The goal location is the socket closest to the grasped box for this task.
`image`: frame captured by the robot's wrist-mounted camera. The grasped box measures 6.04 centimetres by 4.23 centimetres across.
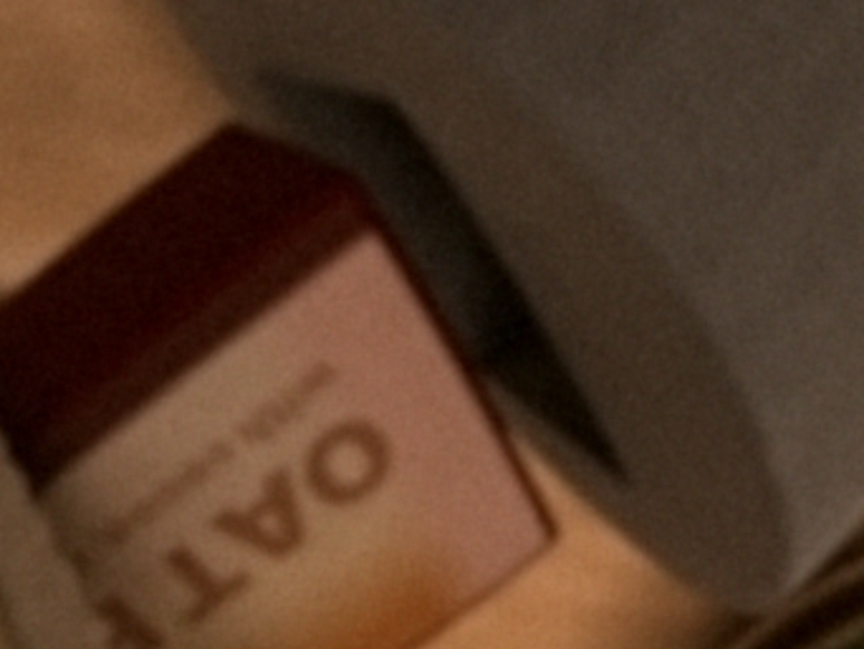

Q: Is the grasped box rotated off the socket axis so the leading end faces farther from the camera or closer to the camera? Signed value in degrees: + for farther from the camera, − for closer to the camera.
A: 1

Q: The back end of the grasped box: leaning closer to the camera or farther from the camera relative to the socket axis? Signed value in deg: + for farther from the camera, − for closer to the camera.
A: -1

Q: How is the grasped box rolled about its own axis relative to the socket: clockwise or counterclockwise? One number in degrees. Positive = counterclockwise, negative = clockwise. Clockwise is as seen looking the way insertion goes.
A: 0

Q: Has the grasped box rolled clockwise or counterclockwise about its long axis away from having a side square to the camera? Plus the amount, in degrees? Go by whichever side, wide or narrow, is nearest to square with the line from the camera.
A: 31° clockwise

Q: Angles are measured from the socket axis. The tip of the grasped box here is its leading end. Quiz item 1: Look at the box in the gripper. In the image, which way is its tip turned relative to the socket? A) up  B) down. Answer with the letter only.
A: B

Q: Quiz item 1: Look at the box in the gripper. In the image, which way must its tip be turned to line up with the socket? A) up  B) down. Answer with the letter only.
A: A
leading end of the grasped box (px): [403, 317]
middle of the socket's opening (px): [447, 270]
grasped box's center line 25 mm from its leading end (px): [254, 432]
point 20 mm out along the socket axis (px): [335, 370]
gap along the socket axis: 8.5 mm
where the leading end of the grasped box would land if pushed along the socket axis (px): [449, 276]
